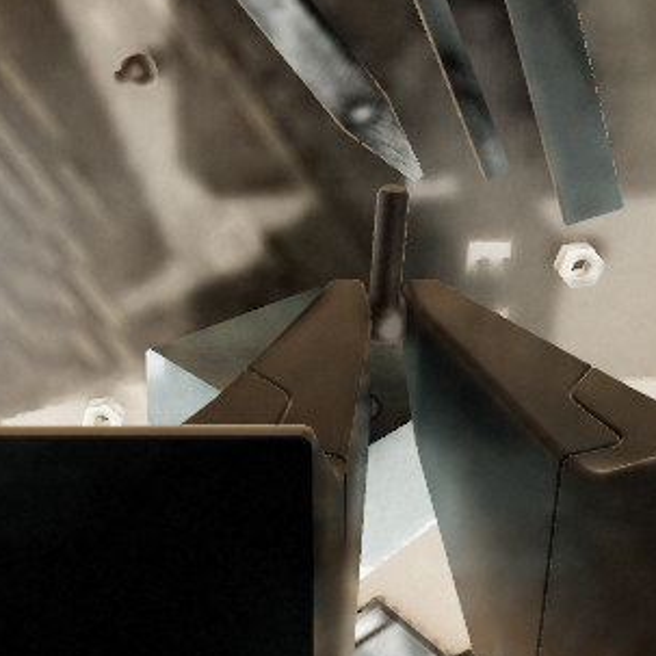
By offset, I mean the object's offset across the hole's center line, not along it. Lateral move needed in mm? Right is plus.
-3.7 mm
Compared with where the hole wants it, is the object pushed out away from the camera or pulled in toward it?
Pushed out
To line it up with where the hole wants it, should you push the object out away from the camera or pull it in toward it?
Pull in
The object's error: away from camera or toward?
Away from the camera.
